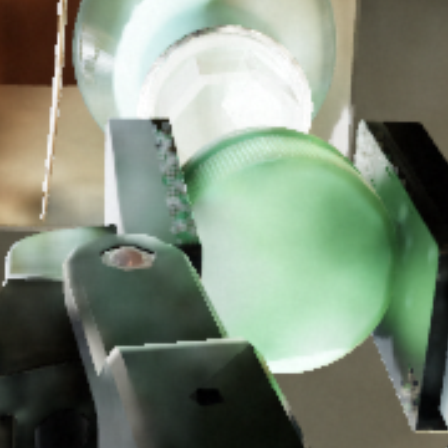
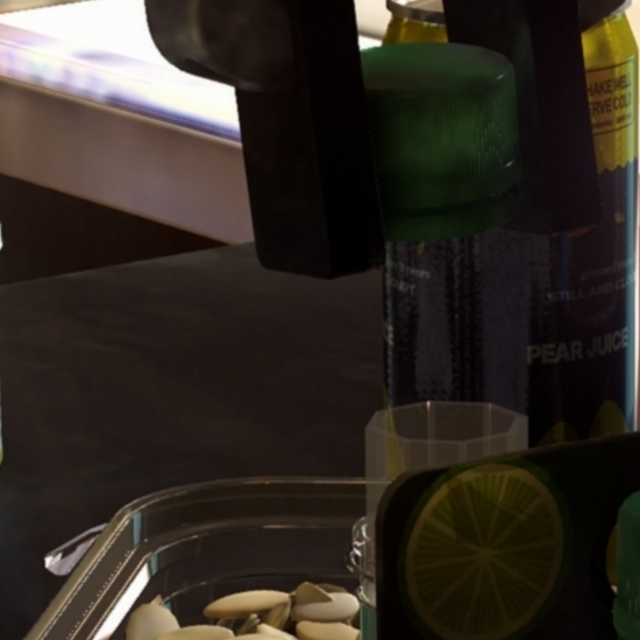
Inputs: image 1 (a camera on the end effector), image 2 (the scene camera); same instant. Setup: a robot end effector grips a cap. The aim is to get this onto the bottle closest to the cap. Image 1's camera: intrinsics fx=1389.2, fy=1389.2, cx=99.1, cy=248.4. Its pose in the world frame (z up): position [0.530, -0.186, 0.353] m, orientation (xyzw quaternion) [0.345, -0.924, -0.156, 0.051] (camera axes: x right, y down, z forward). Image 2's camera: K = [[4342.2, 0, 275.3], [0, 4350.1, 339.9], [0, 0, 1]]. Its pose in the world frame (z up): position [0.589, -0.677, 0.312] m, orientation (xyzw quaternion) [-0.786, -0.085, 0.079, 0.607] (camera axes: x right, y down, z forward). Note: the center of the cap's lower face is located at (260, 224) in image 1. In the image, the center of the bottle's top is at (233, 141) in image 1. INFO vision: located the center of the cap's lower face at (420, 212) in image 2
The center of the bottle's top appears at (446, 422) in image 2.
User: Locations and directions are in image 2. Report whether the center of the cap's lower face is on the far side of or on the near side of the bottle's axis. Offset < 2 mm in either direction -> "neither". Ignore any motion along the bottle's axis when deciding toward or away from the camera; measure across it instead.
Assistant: far side
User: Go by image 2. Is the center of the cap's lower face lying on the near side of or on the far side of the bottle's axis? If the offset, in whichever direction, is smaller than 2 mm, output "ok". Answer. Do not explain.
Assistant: far side
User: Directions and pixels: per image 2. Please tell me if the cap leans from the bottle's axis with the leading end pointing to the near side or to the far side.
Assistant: far side
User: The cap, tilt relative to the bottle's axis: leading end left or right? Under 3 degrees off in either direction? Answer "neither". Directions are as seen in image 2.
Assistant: neither
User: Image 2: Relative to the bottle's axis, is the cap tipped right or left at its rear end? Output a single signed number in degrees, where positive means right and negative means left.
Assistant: -2
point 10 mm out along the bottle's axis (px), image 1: (239, 160)
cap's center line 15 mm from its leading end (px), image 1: (283, 259)
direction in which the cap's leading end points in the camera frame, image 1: [-0.05, -0.28, 0.96]
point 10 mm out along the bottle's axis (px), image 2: (446, 345)
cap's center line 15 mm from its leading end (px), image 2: (414, 97)
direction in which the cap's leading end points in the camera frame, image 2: [0.06, 0.95, 0.32]
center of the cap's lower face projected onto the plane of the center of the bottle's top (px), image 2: (422, 417)
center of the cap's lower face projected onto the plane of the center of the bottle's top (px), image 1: (242, 166)
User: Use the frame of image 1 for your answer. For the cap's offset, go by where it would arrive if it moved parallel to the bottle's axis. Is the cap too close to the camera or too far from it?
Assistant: Too far
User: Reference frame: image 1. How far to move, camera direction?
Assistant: 3.9 mm toward the camera.
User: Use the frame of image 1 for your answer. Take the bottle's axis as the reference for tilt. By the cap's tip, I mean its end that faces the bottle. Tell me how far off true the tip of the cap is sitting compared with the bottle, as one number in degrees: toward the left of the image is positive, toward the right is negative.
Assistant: 5°
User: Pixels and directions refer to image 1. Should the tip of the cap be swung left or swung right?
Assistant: It should be swung right.
